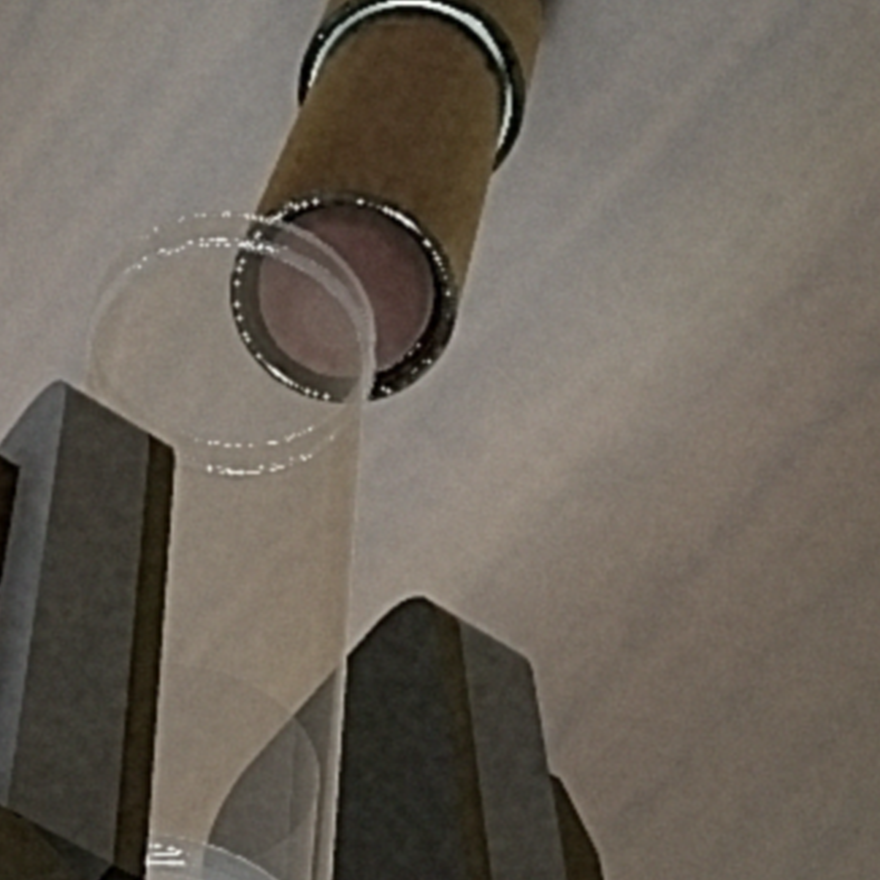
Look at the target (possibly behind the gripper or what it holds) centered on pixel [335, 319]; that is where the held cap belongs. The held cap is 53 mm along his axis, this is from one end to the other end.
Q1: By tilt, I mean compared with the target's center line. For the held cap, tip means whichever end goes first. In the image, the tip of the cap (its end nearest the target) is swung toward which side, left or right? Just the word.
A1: left
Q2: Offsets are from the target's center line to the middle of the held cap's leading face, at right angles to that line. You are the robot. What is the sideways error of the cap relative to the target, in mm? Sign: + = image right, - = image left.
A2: -6 mm
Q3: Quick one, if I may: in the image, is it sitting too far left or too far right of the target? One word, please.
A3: left
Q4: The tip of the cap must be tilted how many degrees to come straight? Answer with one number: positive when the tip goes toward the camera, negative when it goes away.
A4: -9°
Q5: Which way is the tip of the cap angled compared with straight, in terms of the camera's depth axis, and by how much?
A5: Toward the camera, 9°
